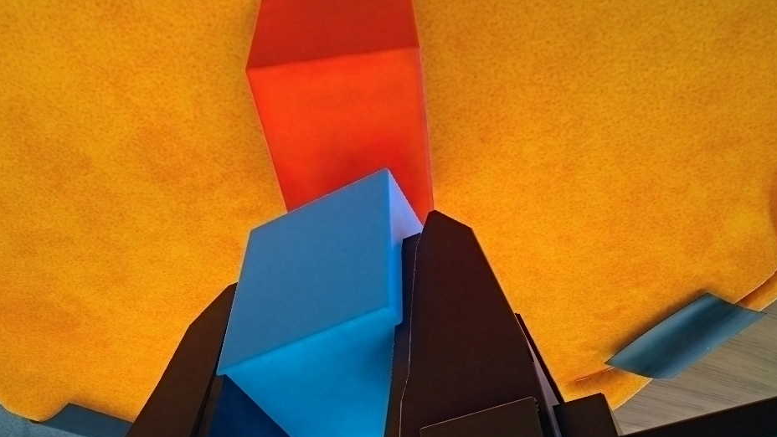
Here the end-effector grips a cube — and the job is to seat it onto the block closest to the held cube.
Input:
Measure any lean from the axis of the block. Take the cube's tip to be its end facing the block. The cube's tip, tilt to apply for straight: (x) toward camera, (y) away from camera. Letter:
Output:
x
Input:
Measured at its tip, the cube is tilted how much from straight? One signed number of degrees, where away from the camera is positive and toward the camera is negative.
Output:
+5°
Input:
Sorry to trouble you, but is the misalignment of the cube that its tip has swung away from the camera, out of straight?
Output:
Yes
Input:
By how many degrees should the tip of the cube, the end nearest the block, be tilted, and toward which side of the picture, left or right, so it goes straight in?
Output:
2° to the left
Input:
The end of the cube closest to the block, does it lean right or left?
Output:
It leans right.
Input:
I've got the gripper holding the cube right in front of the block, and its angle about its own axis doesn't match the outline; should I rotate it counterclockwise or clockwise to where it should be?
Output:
Rotate it 20° clockwise.
